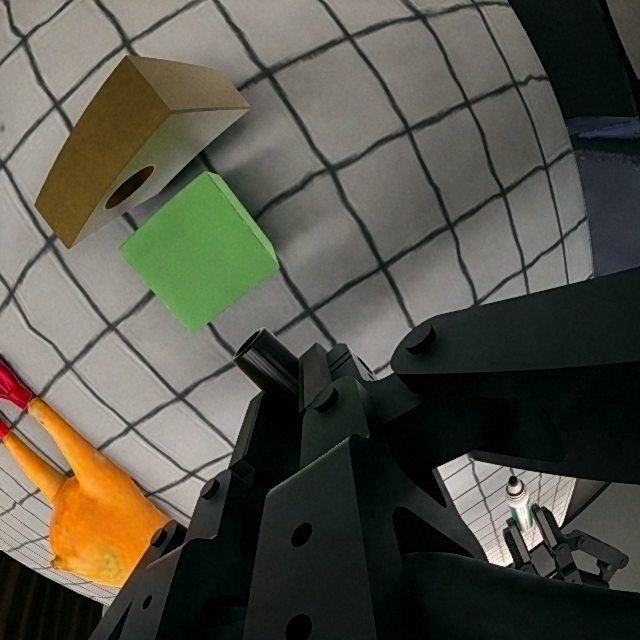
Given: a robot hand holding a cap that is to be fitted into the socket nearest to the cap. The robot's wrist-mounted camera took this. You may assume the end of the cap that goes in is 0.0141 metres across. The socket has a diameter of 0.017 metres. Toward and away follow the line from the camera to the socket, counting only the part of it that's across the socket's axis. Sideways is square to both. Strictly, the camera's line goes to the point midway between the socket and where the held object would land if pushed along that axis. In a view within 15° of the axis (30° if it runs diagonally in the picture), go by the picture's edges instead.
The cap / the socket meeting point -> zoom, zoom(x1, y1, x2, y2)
zoom(50, 70, 430, 450)
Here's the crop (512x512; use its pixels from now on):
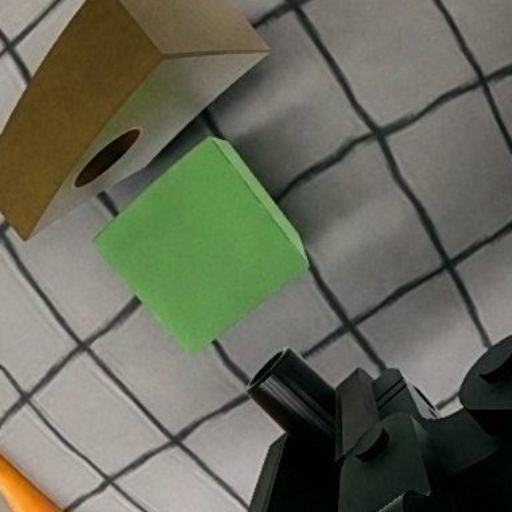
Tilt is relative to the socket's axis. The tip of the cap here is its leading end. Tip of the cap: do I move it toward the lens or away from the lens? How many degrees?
Toward the lens, 14.2°
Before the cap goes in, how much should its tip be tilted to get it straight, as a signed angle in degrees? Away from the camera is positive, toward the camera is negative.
-14.2°
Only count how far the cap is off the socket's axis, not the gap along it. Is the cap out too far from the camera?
No
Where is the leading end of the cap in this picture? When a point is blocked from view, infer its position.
(266, 368)
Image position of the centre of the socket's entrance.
(107, 158)
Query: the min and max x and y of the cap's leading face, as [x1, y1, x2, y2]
[243, 345, 288, 391]
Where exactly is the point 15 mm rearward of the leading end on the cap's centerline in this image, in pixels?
(316, 415)
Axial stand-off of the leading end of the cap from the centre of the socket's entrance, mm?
54.4 mm
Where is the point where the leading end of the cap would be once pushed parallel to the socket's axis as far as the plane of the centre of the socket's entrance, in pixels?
(89, 167)
